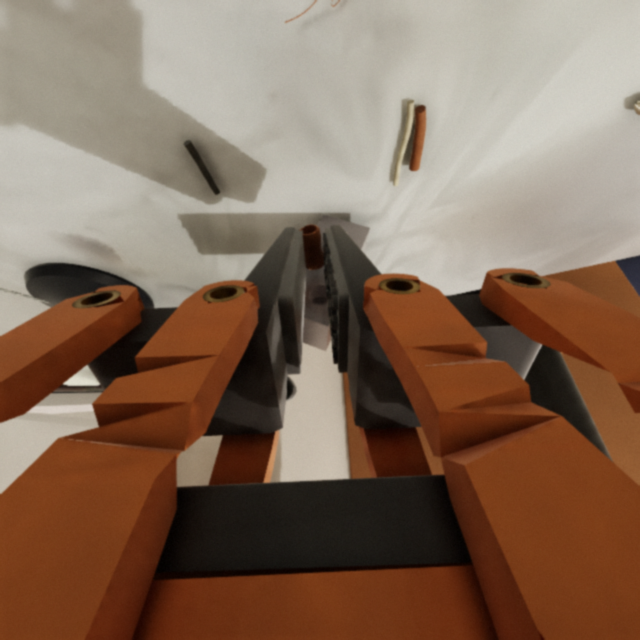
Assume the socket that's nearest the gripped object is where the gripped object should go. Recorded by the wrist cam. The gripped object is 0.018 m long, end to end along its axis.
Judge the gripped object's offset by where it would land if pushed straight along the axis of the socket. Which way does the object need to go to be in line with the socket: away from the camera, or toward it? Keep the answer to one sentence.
It needs to go toward the camera.

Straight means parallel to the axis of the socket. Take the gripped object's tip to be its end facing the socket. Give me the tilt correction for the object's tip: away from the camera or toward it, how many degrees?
Away from the camera, 13°

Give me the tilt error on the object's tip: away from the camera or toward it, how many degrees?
Toward the camera, 13°

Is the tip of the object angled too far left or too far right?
Too far right

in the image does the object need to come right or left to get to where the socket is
right

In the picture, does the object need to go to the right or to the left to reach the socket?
It needs to go to the right.
